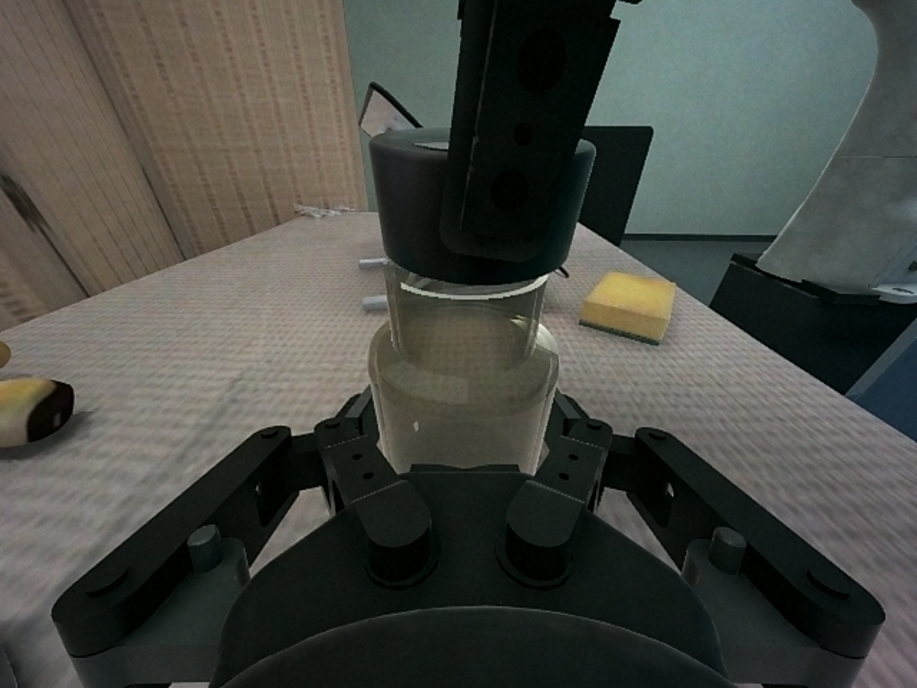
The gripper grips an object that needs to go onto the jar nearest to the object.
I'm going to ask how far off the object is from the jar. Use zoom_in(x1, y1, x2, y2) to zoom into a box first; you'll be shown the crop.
zoom_in(330, 120, 630, 420)
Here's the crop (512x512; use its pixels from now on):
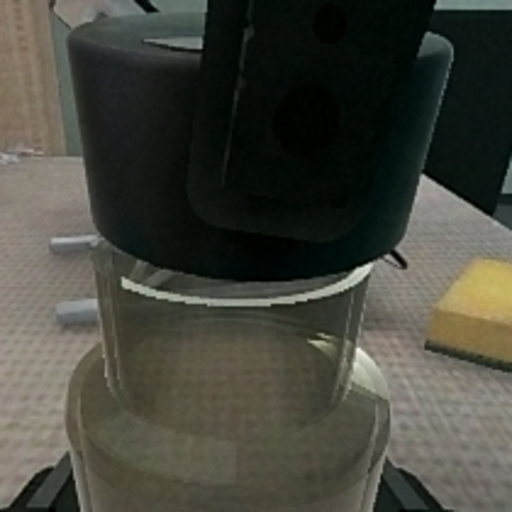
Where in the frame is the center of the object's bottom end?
[248, 205]
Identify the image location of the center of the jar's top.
[231, 249]
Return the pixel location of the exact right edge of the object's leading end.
[402, 211]
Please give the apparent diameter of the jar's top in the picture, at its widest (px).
282
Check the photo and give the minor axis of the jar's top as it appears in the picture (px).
93
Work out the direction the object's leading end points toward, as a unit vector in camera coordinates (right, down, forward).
[-0.02, 0.76, 0.65]
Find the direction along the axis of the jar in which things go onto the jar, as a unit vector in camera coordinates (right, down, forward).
[-0.01, 0.84, 0.54]
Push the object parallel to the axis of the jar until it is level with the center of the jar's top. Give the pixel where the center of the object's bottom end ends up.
[246, 247]
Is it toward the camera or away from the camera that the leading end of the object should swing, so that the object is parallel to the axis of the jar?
toward
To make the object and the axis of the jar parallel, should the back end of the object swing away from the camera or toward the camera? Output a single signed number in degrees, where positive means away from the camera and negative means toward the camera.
8
